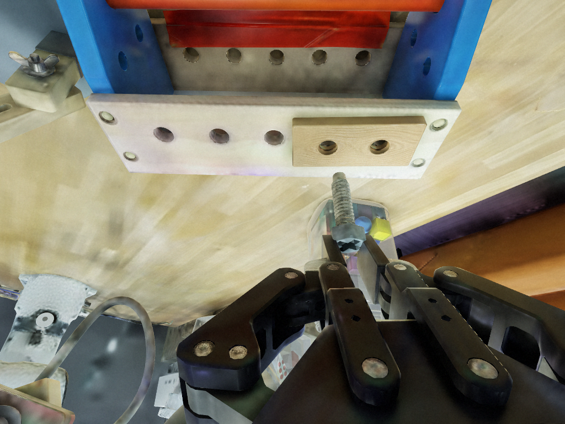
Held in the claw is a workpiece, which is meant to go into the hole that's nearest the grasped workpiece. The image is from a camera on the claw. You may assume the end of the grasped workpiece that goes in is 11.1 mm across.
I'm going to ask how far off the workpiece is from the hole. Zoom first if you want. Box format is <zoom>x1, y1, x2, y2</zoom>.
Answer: <zoom>280, 90, 430, 240</zoom>
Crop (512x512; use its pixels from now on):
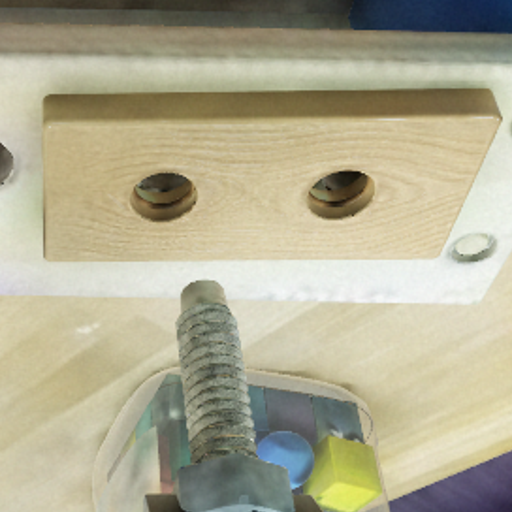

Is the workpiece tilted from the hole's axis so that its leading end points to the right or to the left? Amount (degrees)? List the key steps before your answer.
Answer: Leading end at [201, 292]
30 mm back along its center line: [219, 424]
If it were straight, that would be at [216, 422]
The difference has a component of 2.8 px to the right
At about 5.85 px/mm, that's 2.8 / 5.85 = 0.5 mm
Its tail end leans asin(0.5 / 30) = 1° that way, so its leading end points to the left
=> 1° left

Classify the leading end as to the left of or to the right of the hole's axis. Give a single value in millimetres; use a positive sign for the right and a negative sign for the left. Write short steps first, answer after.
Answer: Leading end at [201, 292], hole at [163, 198]
Gap along the axis ≈ 27.8 mm
Pushed straight in, it lands at [190, 189]
Its miss has a component of 27.7 px to the right
Scale that way ≈ 4.91 px/mm
Offset = 27.7 / 4.91 = 5.6 mm
=> +5.6

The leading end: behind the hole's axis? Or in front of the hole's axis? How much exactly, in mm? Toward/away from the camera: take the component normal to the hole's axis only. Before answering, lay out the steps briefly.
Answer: Leading end at [201, 292], hole at [163, 198]
Gap along the axis ≈ 27.8 mm
Pushed straight in, it lands at [190, 189]
Its miss has a component of 4.9 px toward the viewer
Scale that way ≈ 3.53 px/mm
Offset = 4.9 / 3.53 = 1.4 mm
=> 1.4 mm in front

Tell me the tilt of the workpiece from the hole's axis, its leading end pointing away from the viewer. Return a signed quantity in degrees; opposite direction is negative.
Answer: -1
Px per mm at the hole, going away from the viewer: 3.5
